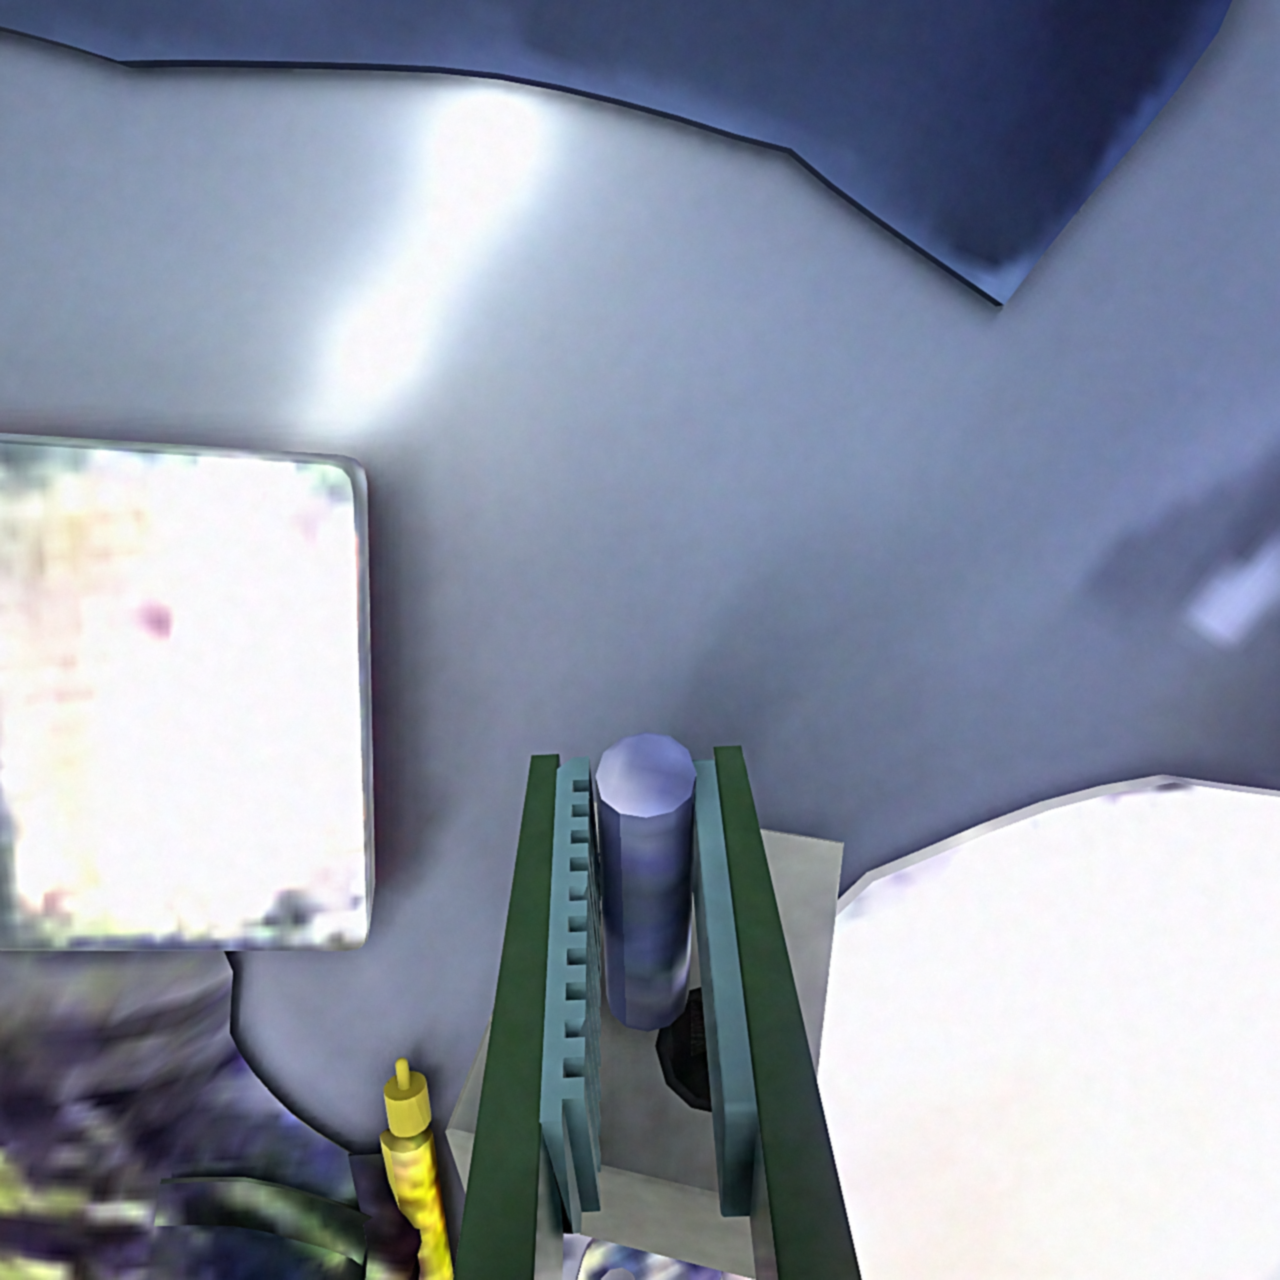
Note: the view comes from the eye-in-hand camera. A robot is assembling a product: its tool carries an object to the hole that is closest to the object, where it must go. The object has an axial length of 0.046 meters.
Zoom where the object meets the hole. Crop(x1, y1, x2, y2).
crop(400, 720, 820, 1140)
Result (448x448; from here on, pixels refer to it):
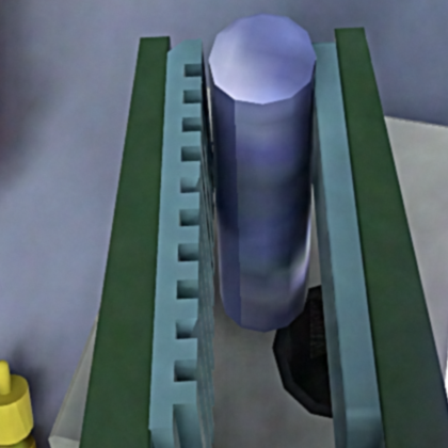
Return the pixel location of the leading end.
[264, 295]
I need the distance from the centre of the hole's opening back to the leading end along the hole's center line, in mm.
14.4 mm
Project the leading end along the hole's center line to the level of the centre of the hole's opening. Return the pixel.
[267, 349]
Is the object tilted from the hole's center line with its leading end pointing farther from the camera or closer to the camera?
closer
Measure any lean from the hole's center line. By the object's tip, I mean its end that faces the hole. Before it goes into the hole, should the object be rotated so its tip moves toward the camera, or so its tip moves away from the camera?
It should be rotated so its tip moves away from the camera.
